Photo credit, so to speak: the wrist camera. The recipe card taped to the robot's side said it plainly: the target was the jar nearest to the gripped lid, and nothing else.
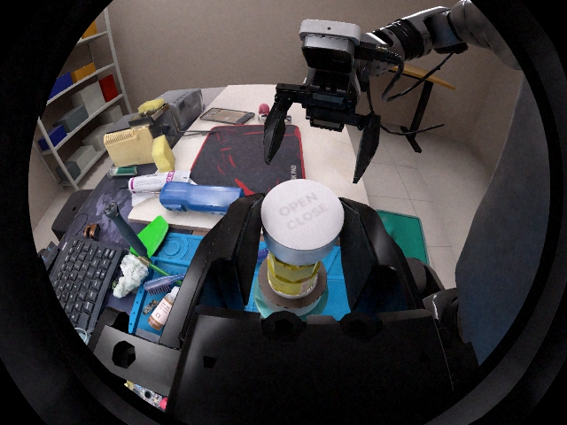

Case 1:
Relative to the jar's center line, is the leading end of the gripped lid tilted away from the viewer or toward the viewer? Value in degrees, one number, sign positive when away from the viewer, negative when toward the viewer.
9
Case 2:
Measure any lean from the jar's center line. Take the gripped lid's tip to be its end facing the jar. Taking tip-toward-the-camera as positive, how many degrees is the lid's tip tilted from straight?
-9 degrees
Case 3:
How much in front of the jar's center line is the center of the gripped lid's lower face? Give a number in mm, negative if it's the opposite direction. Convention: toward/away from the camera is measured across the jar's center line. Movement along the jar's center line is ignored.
4.2
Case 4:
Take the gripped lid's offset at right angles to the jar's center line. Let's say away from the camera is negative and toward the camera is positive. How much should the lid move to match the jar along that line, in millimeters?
-4.2 mm
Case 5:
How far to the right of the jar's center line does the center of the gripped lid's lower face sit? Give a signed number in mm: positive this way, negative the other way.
1.5
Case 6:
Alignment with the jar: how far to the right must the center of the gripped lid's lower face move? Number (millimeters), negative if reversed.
-1.5
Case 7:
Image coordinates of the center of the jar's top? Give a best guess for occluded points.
(295, 246)
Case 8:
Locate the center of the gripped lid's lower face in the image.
(300, 230)
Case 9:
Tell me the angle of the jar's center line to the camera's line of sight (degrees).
32
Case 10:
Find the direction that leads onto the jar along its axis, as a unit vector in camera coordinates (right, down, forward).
[-0.01, 0.65, 0.76]
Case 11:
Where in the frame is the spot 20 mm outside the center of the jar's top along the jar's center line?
(297, 225)
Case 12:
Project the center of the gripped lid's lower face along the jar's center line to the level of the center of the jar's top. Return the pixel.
(297, 253)
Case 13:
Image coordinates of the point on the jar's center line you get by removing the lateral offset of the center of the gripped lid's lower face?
(297, 223)
